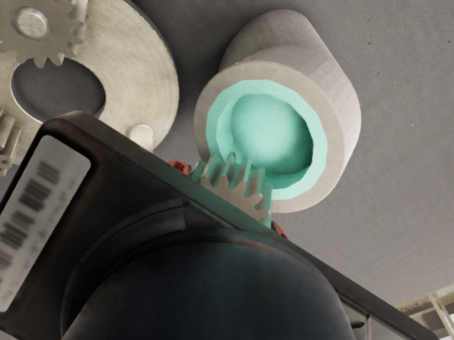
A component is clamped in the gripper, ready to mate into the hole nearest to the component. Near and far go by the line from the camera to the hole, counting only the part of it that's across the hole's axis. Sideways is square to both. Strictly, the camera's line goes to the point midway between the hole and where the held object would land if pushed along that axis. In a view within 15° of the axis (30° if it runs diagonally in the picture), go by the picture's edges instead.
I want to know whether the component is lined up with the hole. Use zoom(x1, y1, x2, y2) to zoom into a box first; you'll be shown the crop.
zoom(150, 40, 400, 290)
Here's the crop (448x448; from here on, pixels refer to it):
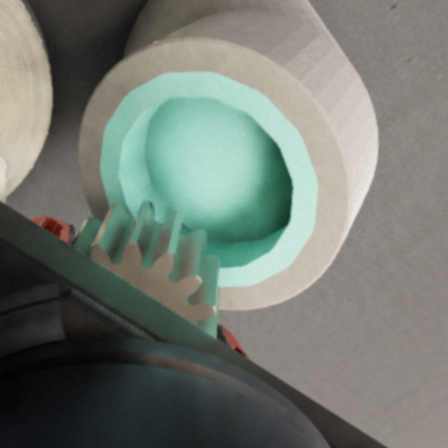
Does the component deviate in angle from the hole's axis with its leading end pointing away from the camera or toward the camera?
Away
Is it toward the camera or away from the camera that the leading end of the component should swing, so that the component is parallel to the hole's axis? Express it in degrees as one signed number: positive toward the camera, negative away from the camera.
16
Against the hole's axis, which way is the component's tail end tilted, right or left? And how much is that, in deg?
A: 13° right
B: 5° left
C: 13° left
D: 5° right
A
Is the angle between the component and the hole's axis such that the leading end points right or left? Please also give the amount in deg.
Left, 13°
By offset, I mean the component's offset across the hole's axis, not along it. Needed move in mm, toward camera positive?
26.6 mm
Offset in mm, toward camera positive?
-26.6 mm
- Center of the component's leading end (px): [142, 272]
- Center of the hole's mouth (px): [200, 187]
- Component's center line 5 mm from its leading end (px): [139, 280]
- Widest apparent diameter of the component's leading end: 154 px
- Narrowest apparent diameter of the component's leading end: 134 px
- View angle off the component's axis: 30°
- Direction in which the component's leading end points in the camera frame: [0.14, -0.42, 0.90]
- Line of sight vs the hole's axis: 33°
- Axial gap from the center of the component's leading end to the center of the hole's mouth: 9.7 mm
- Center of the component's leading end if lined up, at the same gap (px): [185, 202]
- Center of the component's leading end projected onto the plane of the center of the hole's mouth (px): [158, 255]
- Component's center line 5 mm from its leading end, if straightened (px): [133, 281]
